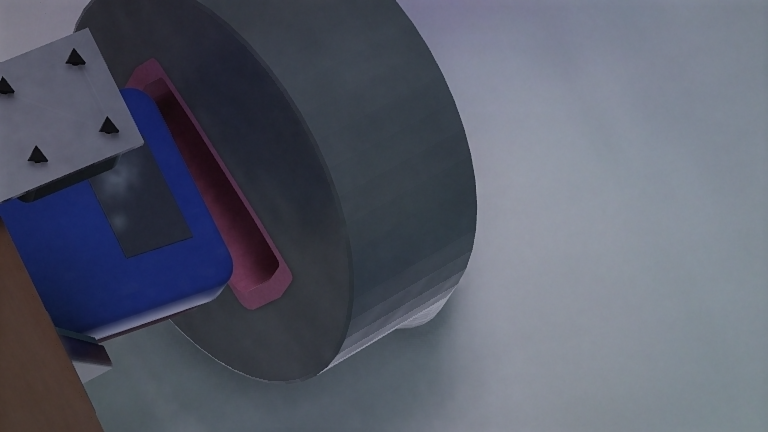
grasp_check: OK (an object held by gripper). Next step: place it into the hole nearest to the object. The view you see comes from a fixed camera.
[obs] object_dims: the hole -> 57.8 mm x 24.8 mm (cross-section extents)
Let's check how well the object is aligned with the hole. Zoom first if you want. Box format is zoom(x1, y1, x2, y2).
zoom(0, 20, 400, 420)
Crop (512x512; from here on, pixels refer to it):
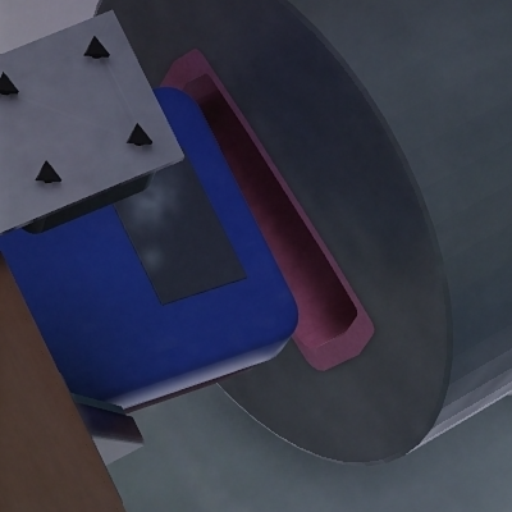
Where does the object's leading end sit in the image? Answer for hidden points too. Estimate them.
(227, 225)
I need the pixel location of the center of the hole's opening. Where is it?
(259, 213)
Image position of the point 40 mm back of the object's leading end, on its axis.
(59, 277)
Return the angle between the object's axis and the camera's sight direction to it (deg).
54°
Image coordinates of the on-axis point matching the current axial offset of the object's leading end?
(220, 234)
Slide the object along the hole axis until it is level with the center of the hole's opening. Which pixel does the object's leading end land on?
(266, 204)
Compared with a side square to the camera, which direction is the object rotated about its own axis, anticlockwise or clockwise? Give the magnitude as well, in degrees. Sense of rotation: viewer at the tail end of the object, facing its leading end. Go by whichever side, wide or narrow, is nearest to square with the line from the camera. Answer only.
Anticlockwise, 15°
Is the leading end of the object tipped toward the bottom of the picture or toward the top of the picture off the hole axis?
Down
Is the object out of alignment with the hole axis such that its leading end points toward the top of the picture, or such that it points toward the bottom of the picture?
Down
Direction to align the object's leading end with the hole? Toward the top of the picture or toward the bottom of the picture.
Down
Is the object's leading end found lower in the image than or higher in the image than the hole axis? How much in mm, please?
Higher, 0.9 mm
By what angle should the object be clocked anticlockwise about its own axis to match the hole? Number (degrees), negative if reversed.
-1
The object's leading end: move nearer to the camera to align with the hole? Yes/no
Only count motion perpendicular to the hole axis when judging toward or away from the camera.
No
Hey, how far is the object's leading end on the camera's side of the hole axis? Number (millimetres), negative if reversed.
4.1
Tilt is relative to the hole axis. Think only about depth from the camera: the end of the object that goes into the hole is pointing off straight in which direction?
Away from the camera
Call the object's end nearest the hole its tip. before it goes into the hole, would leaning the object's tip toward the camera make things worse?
no
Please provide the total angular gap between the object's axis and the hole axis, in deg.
10°
